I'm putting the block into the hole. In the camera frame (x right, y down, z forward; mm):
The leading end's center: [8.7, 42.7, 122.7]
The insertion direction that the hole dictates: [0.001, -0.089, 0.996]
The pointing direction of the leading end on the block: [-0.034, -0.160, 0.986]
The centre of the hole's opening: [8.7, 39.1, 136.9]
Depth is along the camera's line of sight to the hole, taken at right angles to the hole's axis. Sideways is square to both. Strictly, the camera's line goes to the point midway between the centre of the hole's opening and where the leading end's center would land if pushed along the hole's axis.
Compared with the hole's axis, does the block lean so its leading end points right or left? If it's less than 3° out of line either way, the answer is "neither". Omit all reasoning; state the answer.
neither

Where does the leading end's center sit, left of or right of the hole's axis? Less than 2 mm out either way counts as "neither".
neither

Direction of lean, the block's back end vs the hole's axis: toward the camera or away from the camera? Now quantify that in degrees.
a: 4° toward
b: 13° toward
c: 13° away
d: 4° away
d

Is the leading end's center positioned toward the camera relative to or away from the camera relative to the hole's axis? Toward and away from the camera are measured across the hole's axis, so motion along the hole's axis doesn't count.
away
